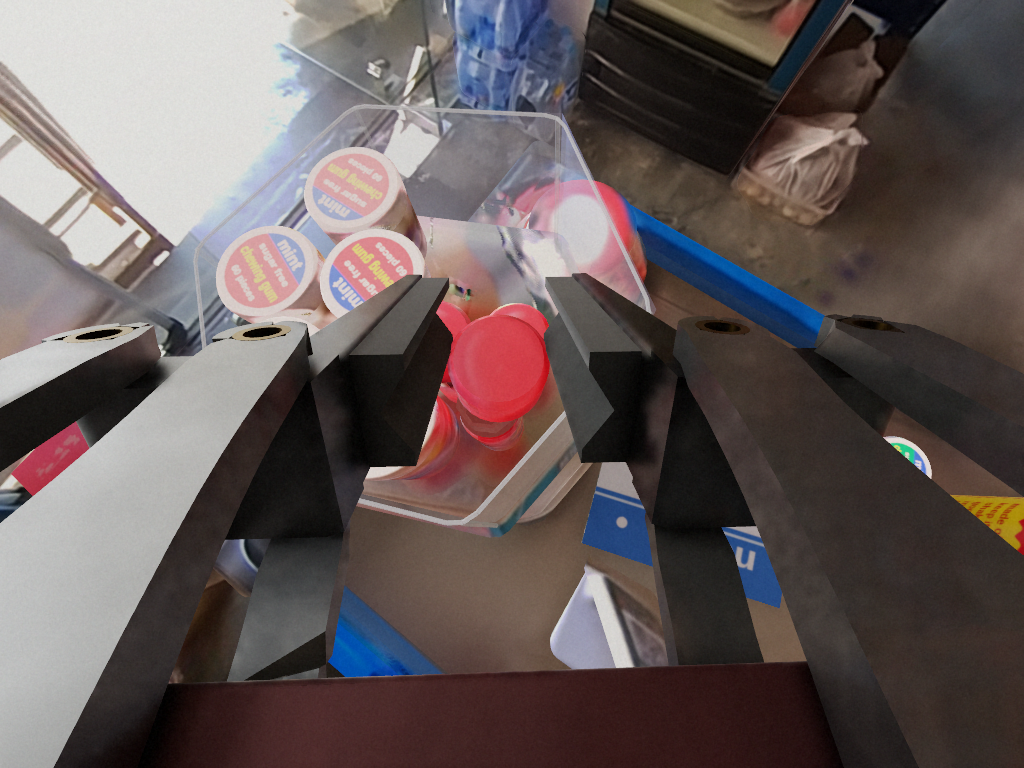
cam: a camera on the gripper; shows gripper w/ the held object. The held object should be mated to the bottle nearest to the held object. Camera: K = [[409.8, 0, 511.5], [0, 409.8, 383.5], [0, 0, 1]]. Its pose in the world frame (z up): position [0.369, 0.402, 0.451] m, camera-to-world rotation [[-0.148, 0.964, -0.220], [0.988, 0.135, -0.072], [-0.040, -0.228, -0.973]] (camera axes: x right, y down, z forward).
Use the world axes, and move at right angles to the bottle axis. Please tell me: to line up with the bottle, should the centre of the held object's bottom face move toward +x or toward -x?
+x

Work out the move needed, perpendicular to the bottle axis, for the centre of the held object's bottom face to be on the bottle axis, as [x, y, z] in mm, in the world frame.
[1.9, -7.7, 0.0]

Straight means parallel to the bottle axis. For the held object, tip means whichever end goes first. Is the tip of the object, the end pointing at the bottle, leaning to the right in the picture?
No

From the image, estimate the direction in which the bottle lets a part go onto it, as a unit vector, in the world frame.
[0.00, 0.00, -1.00]

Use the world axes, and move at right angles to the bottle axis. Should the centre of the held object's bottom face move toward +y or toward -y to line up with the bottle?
-y

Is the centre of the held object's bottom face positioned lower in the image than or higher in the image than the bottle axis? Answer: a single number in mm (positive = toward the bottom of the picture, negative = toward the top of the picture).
-1

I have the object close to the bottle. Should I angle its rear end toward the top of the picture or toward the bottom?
Bottom
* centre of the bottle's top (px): (484, 399)
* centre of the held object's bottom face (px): (499, 377)
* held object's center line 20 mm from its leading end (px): (498, 357)
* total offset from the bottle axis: 8 mm
